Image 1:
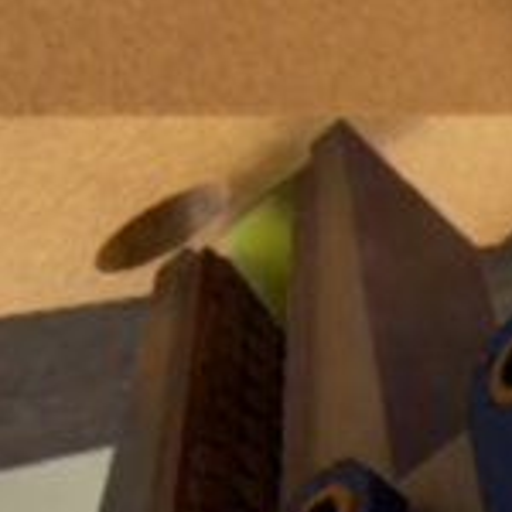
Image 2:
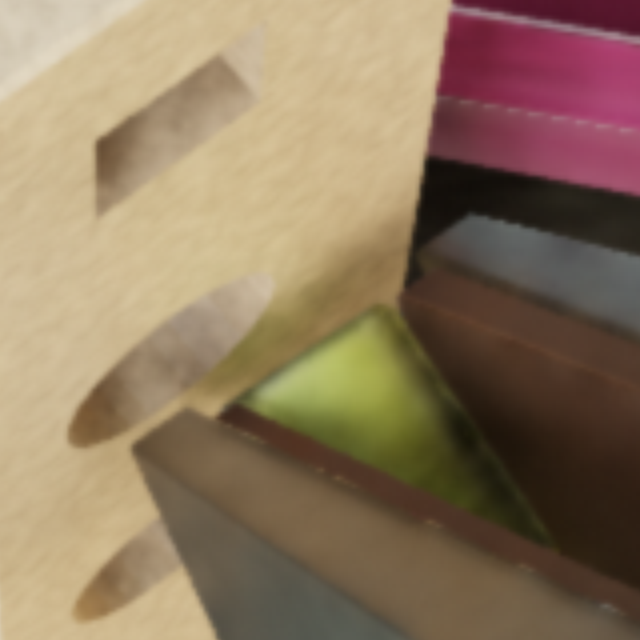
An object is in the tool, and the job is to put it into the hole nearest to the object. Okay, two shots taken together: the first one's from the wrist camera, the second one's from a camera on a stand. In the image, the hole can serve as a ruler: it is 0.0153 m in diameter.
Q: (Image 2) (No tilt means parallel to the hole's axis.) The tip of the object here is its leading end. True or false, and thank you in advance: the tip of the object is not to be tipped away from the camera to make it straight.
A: False

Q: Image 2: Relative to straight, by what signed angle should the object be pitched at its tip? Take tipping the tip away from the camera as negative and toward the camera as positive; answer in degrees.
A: -15°

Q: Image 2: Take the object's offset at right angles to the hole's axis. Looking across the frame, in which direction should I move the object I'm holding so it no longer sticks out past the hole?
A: To the left.

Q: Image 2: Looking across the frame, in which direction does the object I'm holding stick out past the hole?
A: To the right.

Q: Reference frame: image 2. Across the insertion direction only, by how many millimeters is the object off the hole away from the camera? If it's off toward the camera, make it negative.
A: +8.9 mm

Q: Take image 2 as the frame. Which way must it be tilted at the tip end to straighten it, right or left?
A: left

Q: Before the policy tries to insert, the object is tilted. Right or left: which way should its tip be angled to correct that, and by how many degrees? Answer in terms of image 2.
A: Left, 5 degrees

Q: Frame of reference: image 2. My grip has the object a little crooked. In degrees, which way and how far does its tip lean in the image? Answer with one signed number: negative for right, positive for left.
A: -5°
